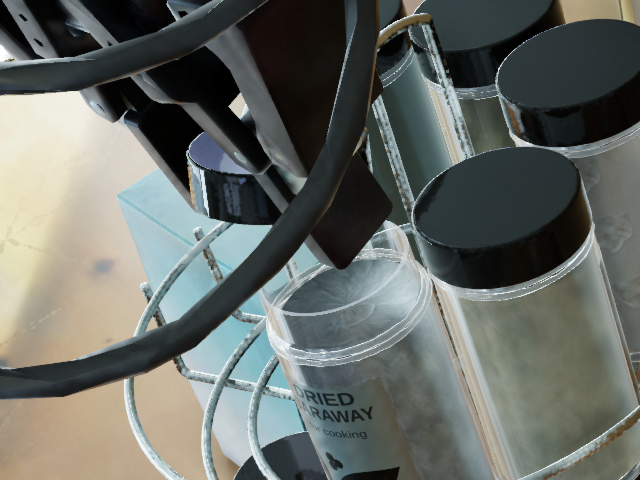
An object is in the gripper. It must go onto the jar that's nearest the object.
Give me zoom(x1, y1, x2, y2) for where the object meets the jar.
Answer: zoom(170, 20, 550, 400)
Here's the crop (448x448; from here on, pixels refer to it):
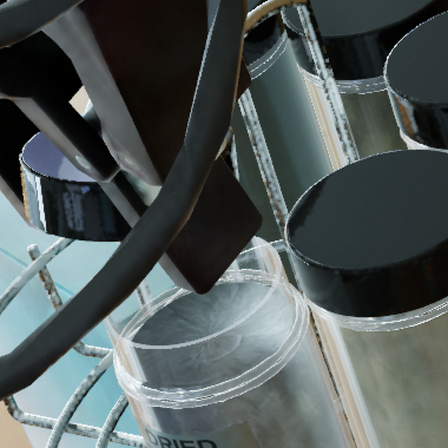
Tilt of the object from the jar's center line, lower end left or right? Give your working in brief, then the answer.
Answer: Lower end at [132, 199]
10 mm back along its center line: [127, 154]
If it were straight, that would be at [117, 160]
The difference has a component of 11.3 px right
At about 4.93 px/mm, that's 11.3 / 4.93 = 2.3 mm
Its top leans asin(2.3 / 10) = 13° that way, so its lower end points left
Answer: left
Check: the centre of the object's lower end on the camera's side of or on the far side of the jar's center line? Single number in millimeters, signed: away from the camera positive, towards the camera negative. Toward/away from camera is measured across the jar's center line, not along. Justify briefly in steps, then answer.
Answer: Lower end at [132, 199], jar at [191, 288]
Gap along the axis ≈ 29.1 mm
Pushed straight on, it lands at [175, 309]
Its miss has a component of 14.1 px towards the camera
Scale that way ≈ 2.61 px/mm
Offset = 14.1 / 2.61 = 5.4 mm
Answer: -5.4
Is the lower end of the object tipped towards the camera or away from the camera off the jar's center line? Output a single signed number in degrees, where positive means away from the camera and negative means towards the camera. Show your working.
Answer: Lower end at [132, 199]
10 mm back along its center line: [127, 154]
If it were straight, that would be at [117, 160]
The difference has a component of 3.7 px away from the camera
At about 2.48 px/mm, that's 3.7 / 2.48 = 1.5 mm
Its top leans asin(1.5 / 10) = 9° that way, so its lower end points towards the camera
Answer: -9
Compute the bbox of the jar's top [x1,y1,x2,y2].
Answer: [102, 231, 281, 348]
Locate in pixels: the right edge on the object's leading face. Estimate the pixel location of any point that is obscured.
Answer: [238, 183]
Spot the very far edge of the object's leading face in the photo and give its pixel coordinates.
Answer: [115, 163]
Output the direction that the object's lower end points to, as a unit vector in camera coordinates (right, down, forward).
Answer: [0.10, 0.91, 0.39]
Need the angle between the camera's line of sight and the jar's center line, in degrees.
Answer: 57
